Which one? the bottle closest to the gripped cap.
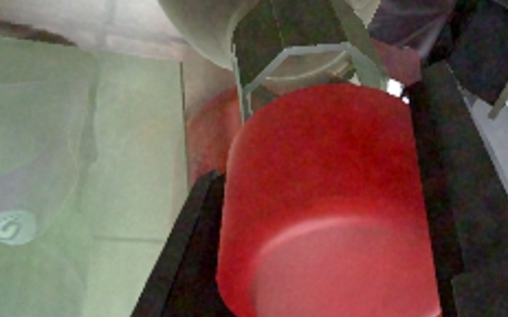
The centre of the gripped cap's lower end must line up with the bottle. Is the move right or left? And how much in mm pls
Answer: 0.0 mm
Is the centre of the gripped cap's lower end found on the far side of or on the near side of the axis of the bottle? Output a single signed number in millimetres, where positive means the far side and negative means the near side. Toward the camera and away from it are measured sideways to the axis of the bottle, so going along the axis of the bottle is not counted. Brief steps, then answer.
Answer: Leading end at (333, 158), bottle at (316, 108)
Gap along the axis ≈ 11.1 mm
Pushed straight on, it lands at (319, 115)
Its miss has a component of 7.3 px to the far side
Scale that way ≈ 4.76 px/mm
Offset = 7.3 / 4.76 = 1.5 mm
Answer: 1.5
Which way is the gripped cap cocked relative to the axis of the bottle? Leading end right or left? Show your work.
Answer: Leading end at (333, 158)
20 mm back along its center line: (343, 269)
If it were straight, that would be at (366, 261)
The difference has a component of 23.6 px left
At about 7.96 px/mm, that's 23.6 / 7.96 = 3.0 mm
Its back end leans asin(3.0 / 20) = 9° that way, so its leading end points right
Answer: Right
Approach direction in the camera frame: [-0.22, -0.53, 0.82]
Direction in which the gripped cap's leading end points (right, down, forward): [-0.08, -0.58, 0.81]
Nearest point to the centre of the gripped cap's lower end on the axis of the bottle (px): (330, 151)
